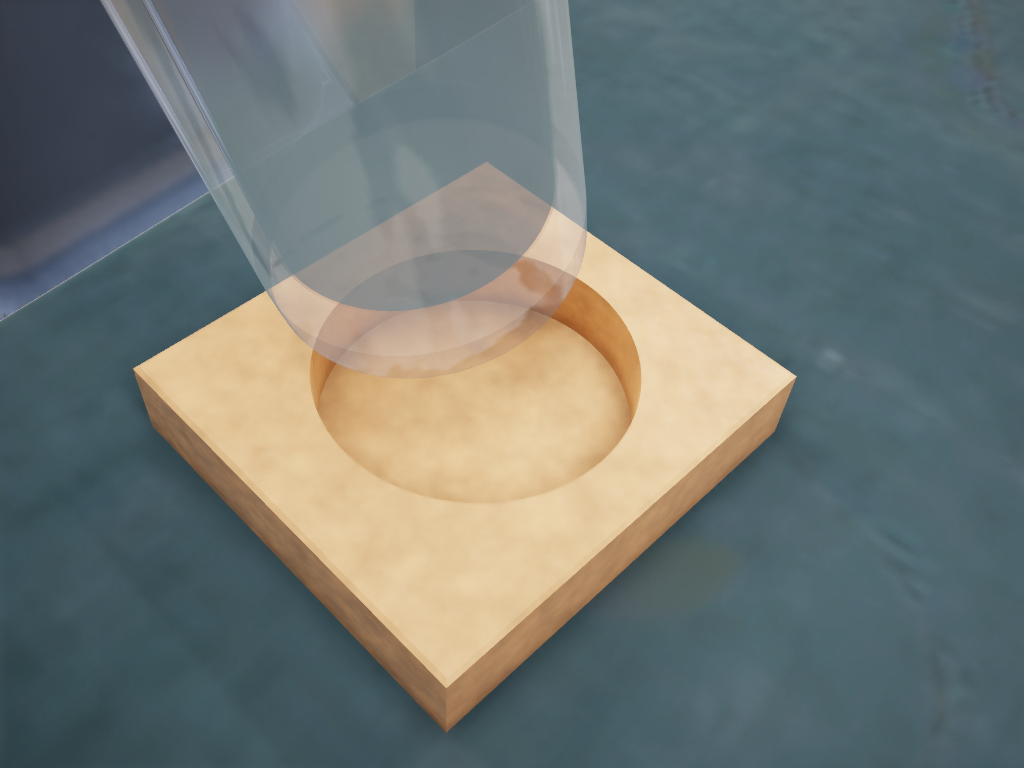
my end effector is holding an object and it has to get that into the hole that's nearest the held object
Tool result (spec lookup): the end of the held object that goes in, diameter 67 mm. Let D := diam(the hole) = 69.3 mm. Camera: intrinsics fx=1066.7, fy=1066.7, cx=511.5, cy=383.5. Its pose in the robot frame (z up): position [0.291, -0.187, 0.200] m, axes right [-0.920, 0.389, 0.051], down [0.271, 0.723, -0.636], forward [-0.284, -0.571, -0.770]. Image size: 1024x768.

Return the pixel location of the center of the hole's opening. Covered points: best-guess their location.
[477, 364]
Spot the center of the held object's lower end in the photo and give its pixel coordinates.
[426, 240]
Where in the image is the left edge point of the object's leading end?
[270, 254]
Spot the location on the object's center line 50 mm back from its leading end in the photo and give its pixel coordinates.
[369, 58]
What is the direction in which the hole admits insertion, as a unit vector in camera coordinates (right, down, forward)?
[-0.05, 0.64, 0.77]
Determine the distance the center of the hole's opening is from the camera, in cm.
22.4 cm
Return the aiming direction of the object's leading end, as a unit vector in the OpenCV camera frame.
[0.12, 0.49, 0.87]
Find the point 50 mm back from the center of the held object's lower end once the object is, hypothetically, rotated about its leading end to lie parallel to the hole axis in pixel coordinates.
[423, 22]
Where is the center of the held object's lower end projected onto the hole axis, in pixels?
[479, 301]
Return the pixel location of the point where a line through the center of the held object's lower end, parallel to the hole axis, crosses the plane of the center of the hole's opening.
[427, 303]
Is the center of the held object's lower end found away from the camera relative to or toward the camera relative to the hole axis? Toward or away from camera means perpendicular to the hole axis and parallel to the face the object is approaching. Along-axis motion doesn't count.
Away
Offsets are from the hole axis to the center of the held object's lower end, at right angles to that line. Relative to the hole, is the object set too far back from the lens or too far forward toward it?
Too far back from the lens, 17 mm.
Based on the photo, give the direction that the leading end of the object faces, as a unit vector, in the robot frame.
[-0.22, -0.10, -0.97]
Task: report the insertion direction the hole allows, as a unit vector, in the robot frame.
[0.00, 0.00, -1.00]
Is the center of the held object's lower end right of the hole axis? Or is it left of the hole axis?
Left
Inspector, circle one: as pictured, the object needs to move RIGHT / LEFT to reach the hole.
Right
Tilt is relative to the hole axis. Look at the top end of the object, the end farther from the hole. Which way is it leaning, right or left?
Left
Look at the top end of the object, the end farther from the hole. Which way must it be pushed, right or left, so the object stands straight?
Right
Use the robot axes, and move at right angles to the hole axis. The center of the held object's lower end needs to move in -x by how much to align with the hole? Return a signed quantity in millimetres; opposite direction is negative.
4
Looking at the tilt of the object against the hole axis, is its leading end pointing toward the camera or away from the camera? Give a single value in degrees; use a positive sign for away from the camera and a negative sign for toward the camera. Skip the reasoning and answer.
10
